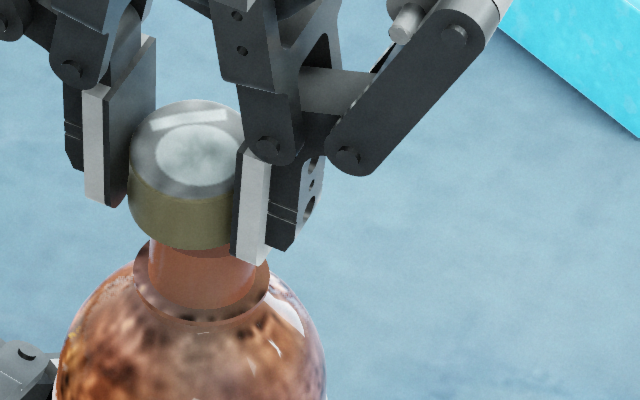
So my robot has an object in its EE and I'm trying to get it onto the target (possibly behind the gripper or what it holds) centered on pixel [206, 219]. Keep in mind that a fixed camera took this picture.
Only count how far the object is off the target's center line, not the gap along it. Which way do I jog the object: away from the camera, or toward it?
toward

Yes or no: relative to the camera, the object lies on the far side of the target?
Yes

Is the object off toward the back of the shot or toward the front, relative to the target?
Toward the back

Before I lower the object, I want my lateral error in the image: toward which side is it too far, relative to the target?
The left.

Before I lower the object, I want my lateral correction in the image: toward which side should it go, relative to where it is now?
The right.

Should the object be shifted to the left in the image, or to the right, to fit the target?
It should be shifted to the right.

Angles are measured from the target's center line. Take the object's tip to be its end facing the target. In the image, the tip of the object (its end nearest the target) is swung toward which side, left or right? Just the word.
right

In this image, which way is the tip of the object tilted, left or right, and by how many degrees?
Right, 3 degrees

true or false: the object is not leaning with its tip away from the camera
false
